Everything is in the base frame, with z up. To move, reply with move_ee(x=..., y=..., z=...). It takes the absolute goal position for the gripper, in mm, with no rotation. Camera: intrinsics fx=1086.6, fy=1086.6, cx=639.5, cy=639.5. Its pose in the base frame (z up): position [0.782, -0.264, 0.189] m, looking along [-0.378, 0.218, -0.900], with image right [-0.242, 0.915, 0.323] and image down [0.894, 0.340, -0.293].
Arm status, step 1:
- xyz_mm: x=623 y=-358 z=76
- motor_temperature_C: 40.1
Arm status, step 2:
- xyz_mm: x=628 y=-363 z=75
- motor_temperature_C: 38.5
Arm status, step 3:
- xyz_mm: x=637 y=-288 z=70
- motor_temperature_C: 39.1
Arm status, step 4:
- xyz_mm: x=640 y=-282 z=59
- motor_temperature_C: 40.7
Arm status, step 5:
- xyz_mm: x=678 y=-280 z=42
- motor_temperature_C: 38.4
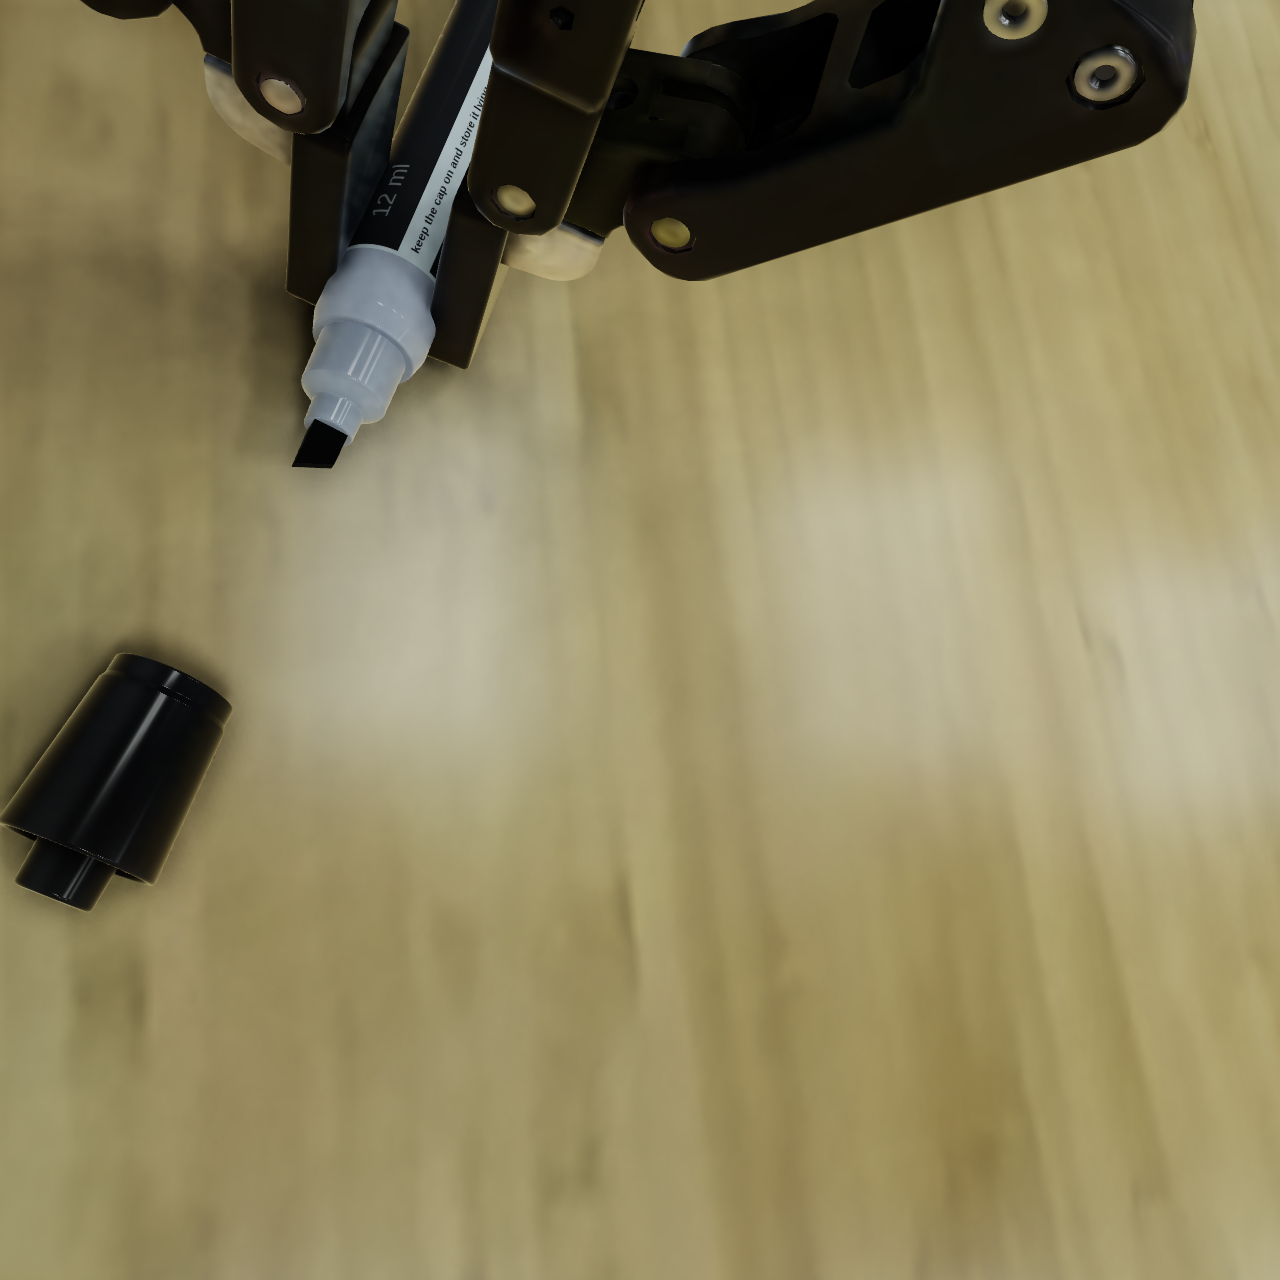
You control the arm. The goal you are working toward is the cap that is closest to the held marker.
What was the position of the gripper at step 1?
x=623 y=-358 z=76
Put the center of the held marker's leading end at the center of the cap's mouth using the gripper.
move_ee(x=710, y=-284, z=40)
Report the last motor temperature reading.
38.4 C
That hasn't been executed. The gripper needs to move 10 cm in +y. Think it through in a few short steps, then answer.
Now at x=678 y=-280 z=42
Move by x=0 y=100 z=0
x: 678 + 0 = 678
y: -280 + 100 = -180
z: 42 + 0 = 42
Answer: move_ee(x=678, y=-180, z=42)
